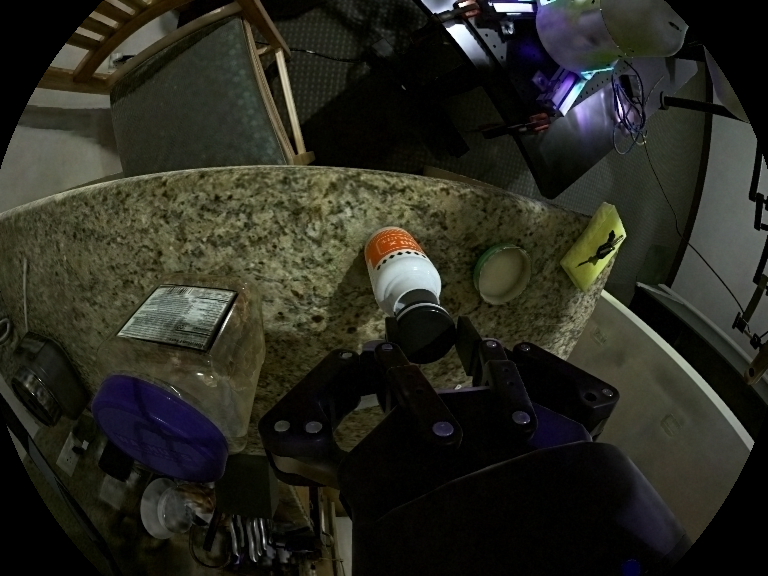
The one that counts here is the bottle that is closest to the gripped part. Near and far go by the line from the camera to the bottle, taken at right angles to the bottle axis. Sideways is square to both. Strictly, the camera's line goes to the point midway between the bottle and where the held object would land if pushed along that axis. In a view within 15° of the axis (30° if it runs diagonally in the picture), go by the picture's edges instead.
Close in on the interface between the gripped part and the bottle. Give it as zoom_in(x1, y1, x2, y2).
zoom_in(350, 260, 470, 380)
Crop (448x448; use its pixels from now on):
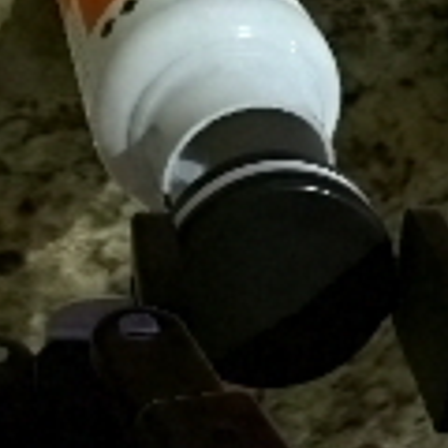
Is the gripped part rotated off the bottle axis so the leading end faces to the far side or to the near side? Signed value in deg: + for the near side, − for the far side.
-14
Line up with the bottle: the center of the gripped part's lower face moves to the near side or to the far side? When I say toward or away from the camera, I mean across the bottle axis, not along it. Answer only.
Near side
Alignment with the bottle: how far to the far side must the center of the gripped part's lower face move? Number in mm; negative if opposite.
-11
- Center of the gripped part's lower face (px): [266, 255]
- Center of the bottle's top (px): [250, 178]
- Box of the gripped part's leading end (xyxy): [154, 149, 376, 353]
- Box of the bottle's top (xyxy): [162, 100, 334, 249]
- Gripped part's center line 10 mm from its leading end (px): [277, 281]
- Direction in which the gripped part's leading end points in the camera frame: [-0.06, -0.29, 0.96]
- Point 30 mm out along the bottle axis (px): [299, 284]
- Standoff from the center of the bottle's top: 8 mm
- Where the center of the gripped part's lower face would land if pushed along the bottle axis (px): [255, 228]
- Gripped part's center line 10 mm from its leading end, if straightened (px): [282, 291]
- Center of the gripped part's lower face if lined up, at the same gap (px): [262, 205]
